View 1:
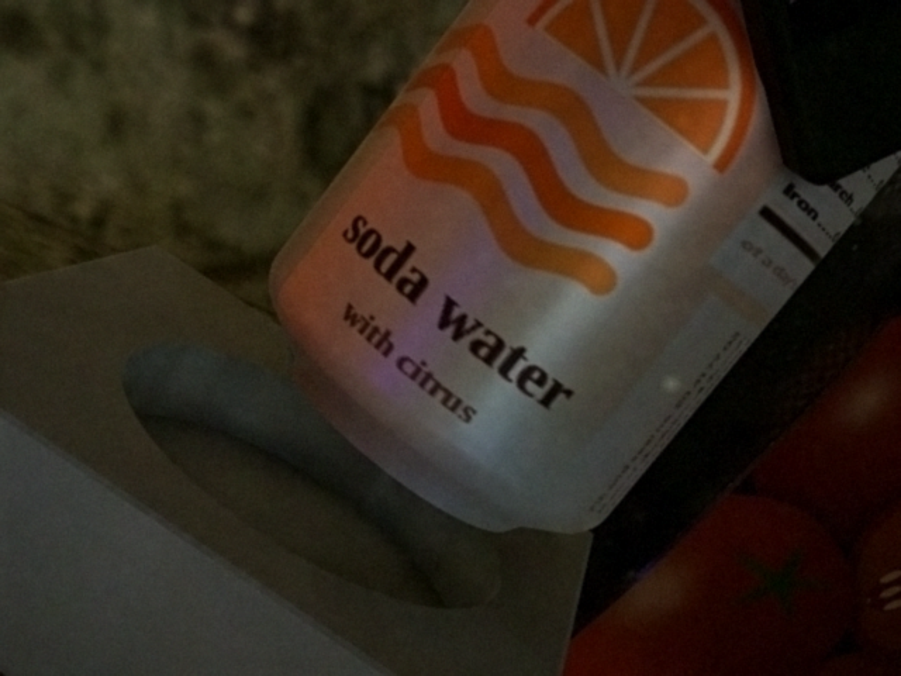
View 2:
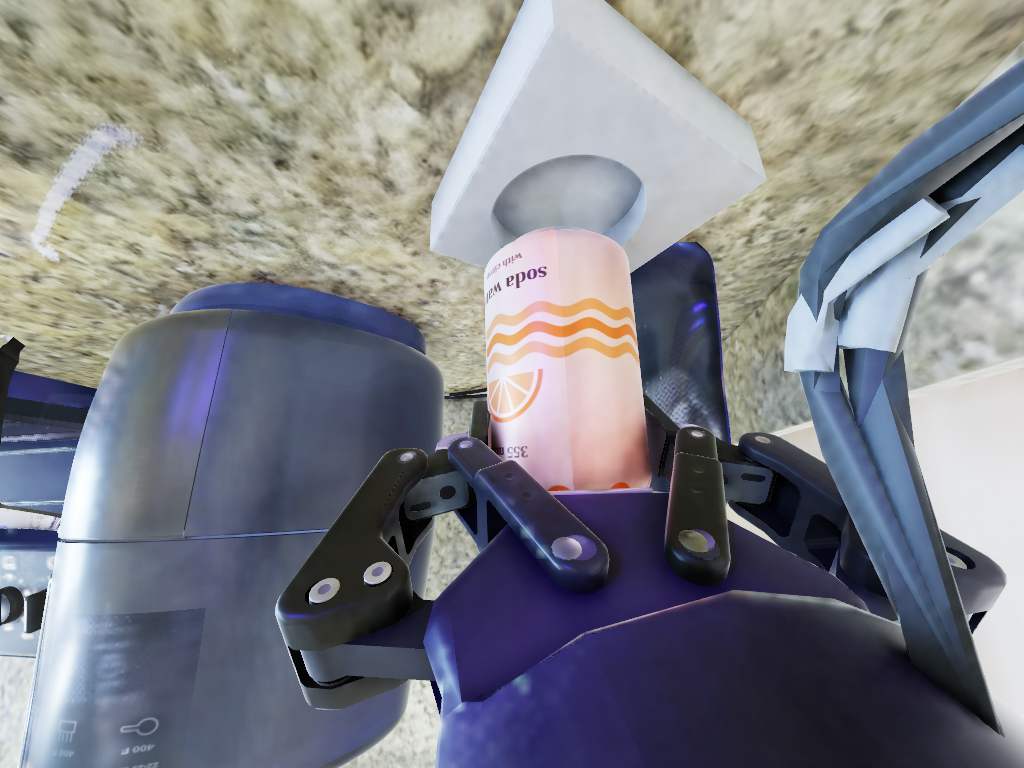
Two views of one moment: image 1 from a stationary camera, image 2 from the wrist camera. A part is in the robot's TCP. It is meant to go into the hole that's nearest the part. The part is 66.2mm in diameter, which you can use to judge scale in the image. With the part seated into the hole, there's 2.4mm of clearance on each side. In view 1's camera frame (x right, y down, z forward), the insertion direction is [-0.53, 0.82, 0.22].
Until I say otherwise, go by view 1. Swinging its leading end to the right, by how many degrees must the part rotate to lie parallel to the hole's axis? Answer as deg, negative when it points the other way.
5.7
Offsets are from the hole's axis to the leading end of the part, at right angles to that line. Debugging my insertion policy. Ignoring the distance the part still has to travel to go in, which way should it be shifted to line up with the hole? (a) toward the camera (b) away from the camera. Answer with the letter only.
b
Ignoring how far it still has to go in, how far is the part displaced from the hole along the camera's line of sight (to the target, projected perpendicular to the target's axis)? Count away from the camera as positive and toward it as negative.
-2.7 mm
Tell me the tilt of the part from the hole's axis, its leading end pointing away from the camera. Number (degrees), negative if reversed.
-3.6
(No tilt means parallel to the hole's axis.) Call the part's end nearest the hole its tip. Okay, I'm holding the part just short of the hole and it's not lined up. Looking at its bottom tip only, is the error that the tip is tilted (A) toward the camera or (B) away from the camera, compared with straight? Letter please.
A
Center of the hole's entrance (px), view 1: [318, 467]
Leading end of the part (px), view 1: [400, 437]
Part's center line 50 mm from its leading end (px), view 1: [596, 190]
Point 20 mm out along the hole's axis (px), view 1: [381, 367]
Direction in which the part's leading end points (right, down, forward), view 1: [-0.61, 0.78, 0.15]
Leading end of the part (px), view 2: [553, 254]
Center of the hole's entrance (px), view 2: [566, 222]
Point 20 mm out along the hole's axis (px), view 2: [569, 259]
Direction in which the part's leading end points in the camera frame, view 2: [-0.04, -0.98, 0.18]
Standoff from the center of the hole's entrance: 12.6 mm
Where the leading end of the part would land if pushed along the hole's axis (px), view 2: [551, 232]
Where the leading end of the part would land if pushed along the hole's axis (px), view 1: [359, 500]
